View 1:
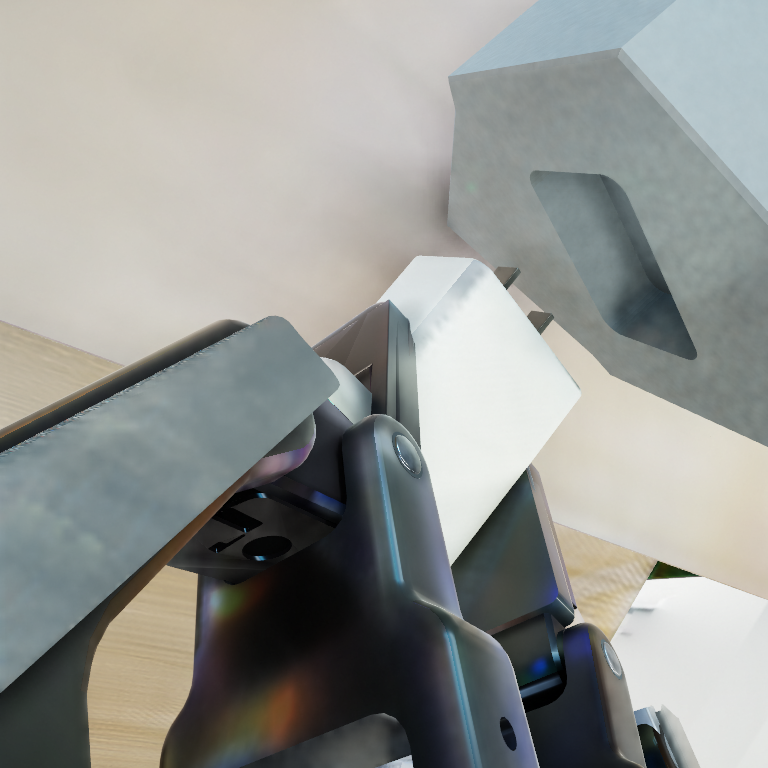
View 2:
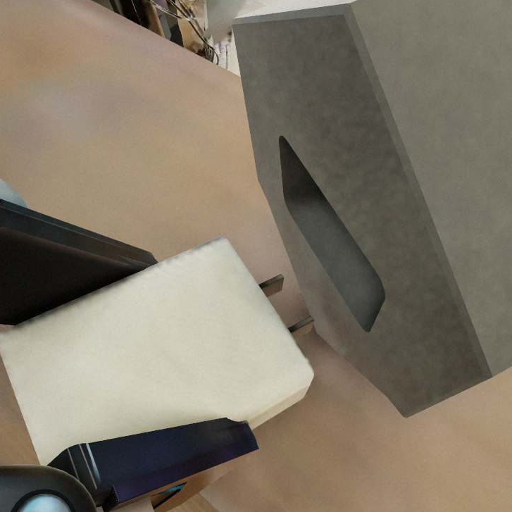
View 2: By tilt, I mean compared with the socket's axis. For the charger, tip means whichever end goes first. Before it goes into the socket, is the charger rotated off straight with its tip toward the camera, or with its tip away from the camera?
It's rotated with its tip away from the camera.
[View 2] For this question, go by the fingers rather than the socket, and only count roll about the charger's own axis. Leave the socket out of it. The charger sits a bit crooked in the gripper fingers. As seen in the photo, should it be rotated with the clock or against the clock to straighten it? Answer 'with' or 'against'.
against
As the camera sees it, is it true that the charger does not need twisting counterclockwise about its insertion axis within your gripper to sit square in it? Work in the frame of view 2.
No
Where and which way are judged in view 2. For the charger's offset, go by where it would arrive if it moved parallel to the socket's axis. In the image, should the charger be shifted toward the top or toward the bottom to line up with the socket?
Toward the top
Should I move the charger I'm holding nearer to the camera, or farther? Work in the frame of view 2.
I should move it nearer.
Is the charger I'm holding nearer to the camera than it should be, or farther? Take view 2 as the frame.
It's farther than it should be.
